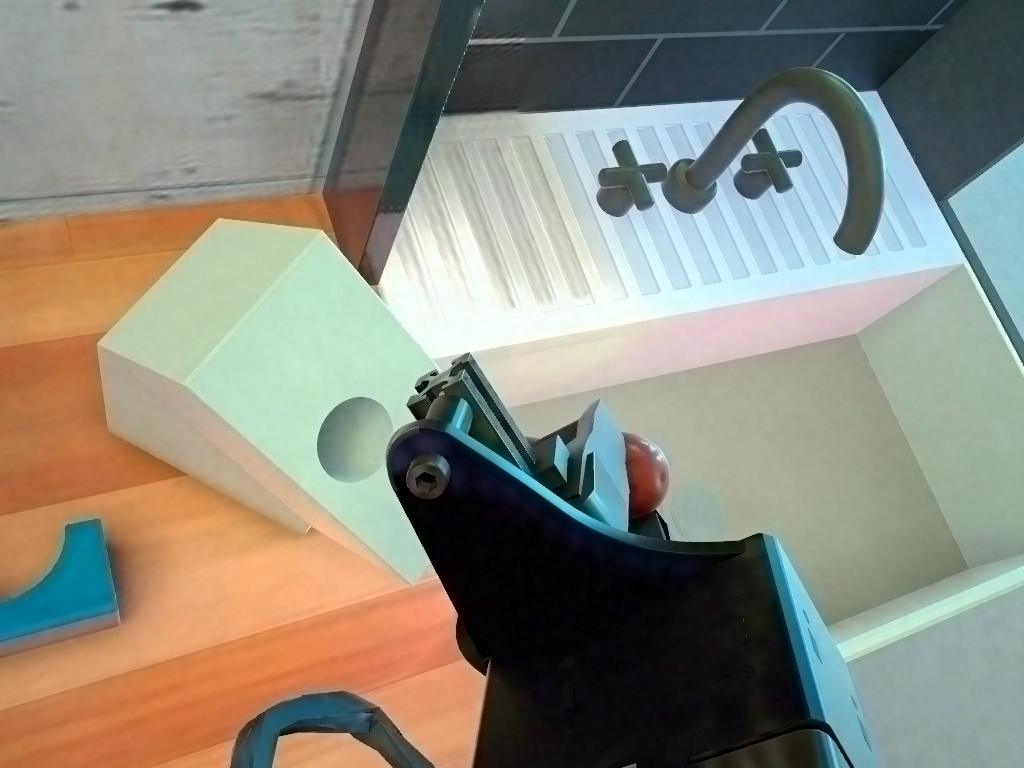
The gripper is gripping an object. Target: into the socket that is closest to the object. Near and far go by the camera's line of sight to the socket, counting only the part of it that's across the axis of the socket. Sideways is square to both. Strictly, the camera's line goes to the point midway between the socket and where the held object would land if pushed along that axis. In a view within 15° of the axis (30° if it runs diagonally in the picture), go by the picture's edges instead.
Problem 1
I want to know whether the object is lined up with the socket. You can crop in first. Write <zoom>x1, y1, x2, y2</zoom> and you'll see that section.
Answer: <zoom>270, 340, 450, 520</zoom>
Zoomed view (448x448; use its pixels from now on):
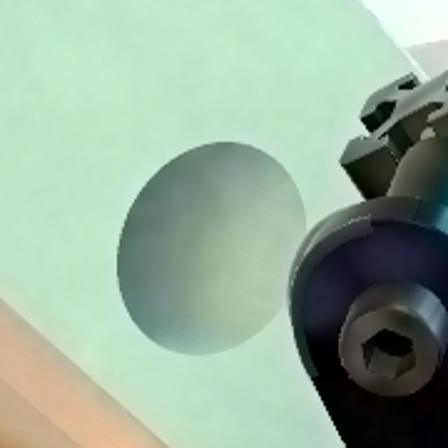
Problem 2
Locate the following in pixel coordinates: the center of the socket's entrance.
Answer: [214, 249]
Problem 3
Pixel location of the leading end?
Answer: [337, 288]
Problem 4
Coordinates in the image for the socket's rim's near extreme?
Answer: [128, 212]
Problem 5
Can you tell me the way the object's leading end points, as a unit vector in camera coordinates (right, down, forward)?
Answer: [-0.79, -0.02, 0.61]
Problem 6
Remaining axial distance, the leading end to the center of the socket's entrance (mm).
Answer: 20.6 mm
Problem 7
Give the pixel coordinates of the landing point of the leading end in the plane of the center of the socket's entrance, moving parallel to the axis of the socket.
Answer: [229, 242]
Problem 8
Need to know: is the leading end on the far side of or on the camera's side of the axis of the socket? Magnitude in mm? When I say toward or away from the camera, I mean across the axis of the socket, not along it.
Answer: 1.4 mm to the far side
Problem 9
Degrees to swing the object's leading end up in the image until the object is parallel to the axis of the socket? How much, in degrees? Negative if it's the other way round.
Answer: +12
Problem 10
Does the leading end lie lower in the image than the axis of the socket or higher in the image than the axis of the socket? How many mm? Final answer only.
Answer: 1.2 mm higher
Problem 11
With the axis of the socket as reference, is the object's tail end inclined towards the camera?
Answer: No
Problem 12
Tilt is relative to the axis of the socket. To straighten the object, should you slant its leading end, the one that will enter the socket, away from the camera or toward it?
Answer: away
